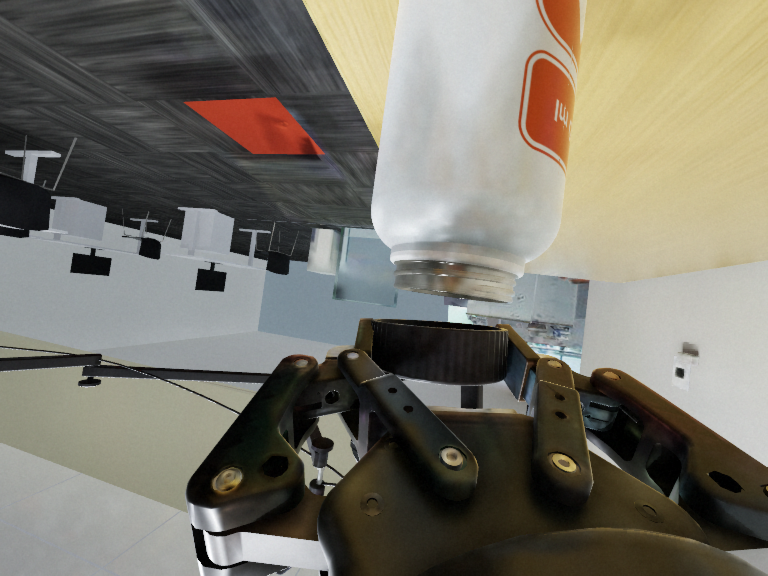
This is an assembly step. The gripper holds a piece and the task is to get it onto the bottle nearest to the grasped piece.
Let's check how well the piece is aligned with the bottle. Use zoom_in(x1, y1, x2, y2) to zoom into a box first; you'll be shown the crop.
zoom_in(310, 280, 570, 540)
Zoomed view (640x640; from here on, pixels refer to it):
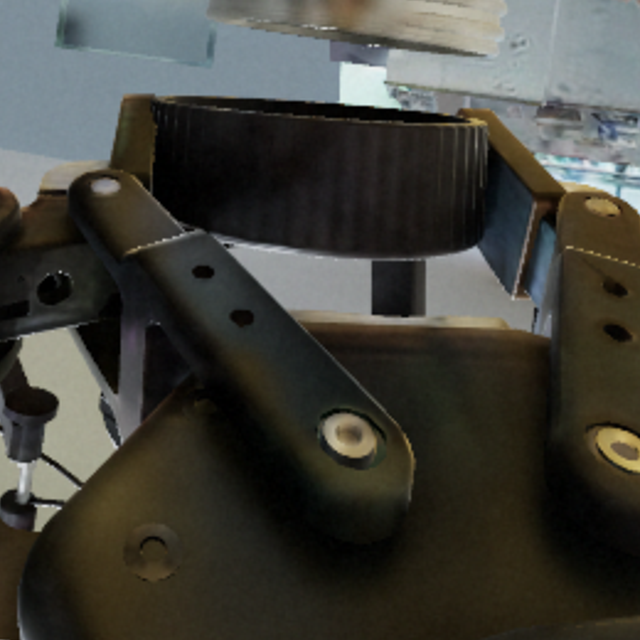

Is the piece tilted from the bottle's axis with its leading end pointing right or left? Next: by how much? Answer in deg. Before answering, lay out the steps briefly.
Leading end at (313, 107)
30 mm back along its center line: (305, 253)
If it were straight, that would be at (293, 251)
The difference has a component of 11.6 px right
At about 4.93 px/mm, that's 11.6 / 4.93 = 2.4 mm
Its back end leans asin(2.4 / 30) = 5° that way, so its leading end points left
=> left, 5°

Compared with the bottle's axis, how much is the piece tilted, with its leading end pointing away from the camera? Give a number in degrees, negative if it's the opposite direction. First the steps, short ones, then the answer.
Leading end at (313, 107)
30 mm back along its center line: (305, 253)
If it were straight, that would be at (293, 251)
The difference has a component of 0.4 px toward the camera
At about 1.22 px/mm, that's 0.4 / 1.22 = 0.3 mm
Its back end leans asin(0.3 / 30) = 1° that way, so its leading end points away from the camera
=> 1
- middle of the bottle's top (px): (345, 38)
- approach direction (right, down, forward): [0.14, -0.99, 0.03]
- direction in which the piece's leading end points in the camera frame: [0.07, -1.00, 0.05]
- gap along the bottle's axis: 15.1 mm
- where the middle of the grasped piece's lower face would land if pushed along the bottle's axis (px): (323, 35)
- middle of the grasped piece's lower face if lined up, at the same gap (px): (335, 111)
